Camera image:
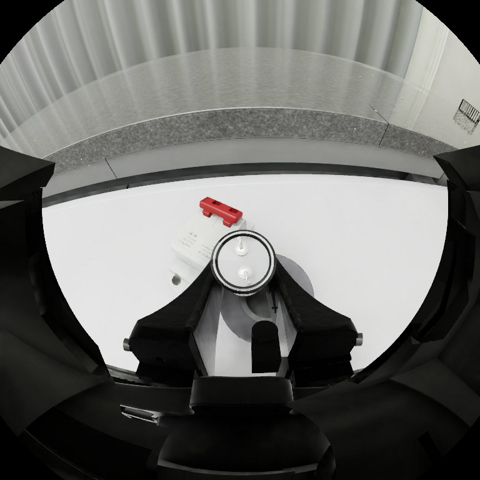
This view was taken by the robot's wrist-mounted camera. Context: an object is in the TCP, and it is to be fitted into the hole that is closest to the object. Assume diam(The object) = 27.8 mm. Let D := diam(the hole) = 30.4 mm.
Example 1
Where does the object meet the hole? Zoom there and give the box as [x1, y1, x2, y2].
[190, 190, 340, 340]
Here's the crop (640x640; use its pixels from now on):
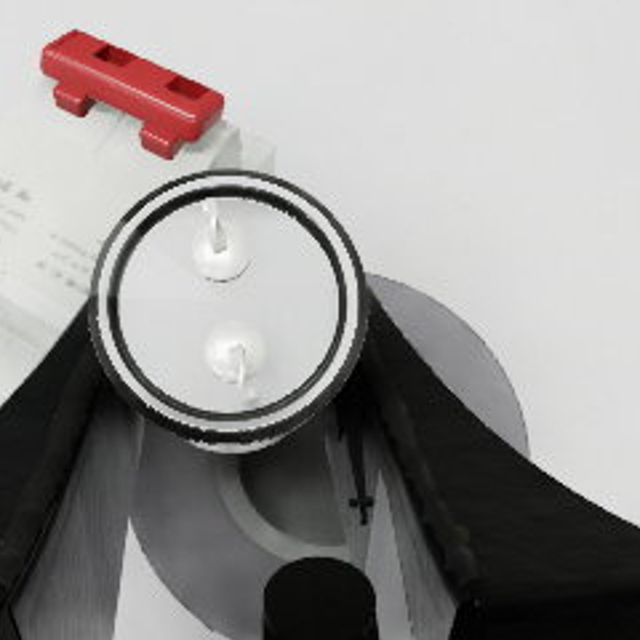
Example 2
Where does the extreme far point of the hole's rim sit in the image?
[340, 367]
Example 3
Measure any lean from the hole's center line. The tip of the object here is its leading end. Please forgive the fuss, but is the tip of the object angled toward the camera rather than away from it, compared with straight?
No
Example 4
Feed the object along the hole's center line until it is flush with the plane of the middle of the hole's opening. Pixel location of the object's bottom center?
[233, 396]
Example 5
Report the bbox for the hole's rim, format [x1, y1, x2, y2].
[237, 367, 422, 546]
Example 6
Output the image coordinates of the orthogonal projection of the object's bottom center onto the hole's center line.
[341, 423]
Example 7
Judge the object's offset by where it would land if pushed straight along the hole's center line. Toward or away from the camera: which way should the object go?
Toward the camera
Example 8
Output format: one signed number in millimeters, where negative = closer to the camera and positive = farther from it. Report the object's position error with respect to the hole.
8
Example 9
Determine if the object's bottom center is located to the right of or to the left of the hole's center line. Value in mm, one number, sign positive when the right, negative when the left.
-17
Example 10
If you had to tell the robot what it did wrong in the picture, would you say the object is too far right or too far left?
I'd say it's too far left.
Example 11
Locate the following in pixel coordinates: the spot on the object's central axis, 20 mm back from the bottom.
[230, 337]
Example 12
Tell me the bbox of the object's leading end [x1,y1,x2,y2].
[138, 267, 325, 452]
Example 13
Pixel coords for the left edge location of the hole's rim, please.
[237, 442]
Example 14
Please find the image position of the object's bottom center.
[231, 358]
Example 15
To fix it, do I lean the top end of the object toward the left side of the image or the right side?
Left side
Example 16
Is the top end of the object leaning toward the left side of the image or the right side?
Right side
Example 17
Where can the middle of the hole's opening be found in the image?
[330, 454]
